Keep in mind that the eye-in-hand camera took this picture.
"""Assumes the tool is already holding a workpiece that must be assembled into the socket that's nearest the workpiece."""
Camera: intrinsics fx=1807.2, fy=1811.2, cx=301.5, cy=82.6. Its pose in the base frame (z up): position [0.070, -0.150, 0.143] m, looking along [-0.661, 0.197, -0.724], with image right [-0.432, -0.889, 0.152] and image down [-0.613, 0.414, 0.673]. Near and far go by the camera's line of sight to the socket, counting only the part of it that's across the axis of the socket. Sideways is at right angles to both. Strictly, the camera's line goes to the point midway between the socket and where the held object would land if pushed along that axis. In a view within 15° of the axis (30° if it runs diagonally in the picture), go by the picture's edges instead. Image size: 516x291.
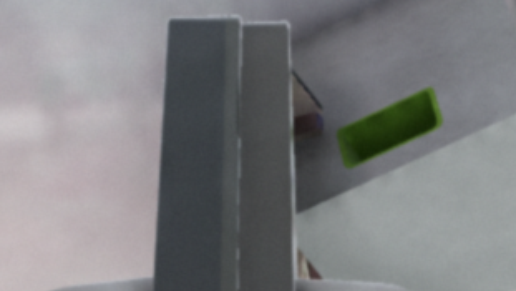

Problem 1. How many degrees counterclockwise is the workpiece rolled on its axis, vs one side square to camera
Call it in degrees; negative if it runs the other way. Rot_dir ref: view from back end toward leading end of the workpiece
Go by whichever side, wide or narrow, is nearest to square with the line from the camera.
-32

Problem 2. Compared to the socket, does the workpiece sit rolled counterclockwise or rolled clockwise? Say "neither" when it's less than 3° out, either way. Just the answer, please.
clockwise

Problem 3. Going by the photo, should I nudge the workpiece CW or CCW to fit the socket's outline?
Nudge it 13° CCW.

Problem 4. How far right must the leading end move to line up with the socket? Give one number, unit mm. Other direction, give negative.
8

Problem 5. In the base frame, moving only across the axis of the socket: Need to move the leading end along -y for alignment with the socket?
yes

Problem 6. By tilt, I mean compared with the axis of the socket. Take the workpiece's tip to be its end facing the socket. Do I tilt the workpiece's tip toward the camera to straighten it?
Yes.

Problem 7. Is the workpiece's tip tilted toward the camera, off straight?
No.

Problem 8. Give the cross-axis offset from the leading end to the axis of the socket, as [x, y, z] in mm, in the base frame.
[0.1, -9.7, 4.0]

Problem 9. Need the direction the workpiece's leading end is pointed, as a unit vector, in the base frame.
[-0.99, 0.00, -0.14]

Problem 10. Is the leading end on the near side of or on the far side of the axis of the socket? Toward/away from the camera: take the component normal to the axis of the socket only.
far side

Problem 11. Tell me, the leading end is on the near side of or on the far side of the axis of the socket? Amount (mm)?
far side, 6 mm
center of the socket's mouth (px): (389, 128)
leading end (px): (288, 129)
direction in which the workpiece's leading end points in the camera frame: [0.41, 0.52, 0.75]
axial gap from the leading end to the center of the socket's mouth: 2 mm
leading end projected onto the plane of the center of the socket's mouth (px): (296, 140)
